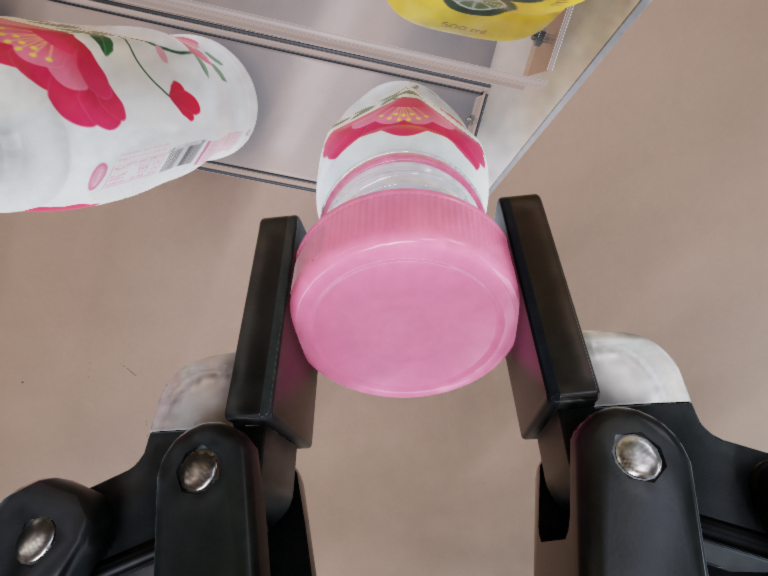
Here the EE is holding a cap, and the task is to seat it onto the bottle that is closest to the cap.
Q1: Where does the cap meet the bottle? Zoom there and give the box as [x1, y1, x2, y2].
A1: [200, 70, 610, 480]
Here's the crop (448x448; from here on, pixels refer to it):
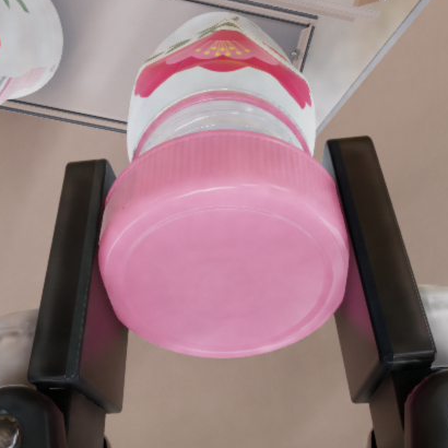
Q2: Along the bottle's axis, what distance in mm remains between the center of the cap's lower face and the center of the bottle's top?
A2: 12.6 mm
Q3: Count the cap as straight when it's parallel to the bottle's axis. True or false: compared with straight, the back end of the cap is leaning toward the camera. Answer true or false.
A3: false
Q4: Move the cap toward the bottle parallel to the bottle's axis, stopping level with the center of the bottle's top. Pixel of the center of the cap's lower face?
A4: (221, 208)
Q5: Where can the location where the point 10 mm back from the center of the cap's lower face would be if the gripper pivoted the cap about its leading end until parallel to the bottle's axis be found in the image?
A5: (222, 266)
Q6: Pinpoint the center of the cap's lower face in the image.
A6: (222, 236)
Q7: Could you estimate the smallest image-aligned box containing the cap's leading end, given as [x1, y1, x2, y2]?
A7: [101, 128, 344, 313]
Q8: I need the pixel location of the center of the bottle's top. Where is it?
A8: (222, 210)
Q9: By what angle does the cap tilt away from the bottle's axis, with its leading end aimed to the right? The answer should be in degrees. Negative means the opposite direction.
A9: -1
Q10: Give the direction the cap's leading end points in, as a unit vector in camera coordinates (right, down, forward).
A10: [0.01, -0.67, 0.75]
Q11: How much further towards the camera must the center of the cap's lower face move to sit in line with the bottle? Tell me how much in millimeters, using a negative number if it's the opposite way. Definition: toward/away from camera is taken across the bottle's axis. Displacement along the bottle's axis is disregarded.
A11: -0.4
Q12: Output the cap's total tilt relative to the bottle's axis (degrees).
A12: 15°
